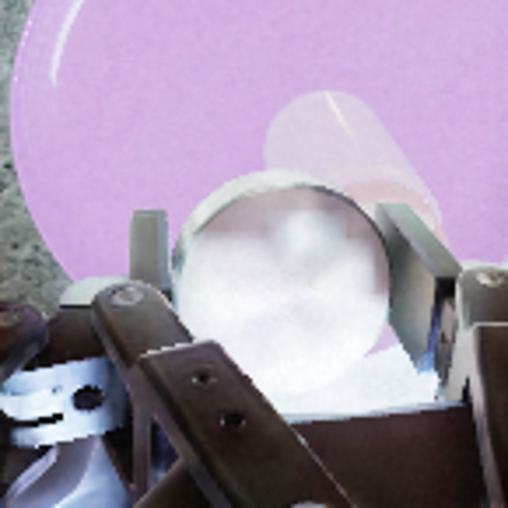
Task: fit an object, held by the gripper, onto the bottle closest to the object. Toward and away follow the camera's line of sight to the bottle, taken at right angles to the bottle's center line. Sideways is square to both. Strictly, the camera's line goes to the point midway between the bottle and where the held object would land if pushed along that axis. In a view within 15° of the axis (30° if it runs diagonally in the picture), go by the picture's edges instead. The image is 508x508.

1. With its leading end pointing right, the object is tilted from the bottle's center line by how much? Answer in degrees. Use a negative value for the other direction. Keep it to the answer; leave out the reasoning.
-7
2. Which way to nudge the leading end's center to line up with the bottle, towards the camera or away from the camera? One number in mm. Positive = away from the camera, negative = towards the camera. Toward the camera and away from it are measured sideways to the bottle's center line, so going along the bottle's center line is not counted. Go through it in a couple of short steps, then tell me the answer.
Leading end at [275, 273], bottle at [376, 267]
Gap along the axis ≈ 22.4 mm
Pushed straight on, it lands at [266, 228]
Its miss has a component of 71.7 px towards the camera
Scale that way ≈ 3.64 px/mm
Offset = 71.7 / 3.64 = 19.7 mm
So: 19.7
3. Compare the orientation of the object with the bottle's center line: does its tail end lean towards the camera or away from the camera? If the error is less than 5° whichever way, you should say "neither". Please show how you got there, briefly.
If it were straight, the object would be seen about 29° from end-on
It's seen about 20° from end-on
Its tail end leans 29 - 20 = 9° towards the camera, so its leading end points away from the camera
So: Towards
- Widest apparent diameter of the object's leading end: 211 px
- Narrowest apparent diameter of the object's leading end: 195 px
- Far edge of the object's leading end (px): [306, 361]
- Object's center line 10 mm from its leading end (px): [283, 288]
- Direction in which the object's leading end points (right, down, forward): [0.01, -0.13, 0.99]
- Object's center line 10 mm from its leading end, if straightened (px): [279, 297]
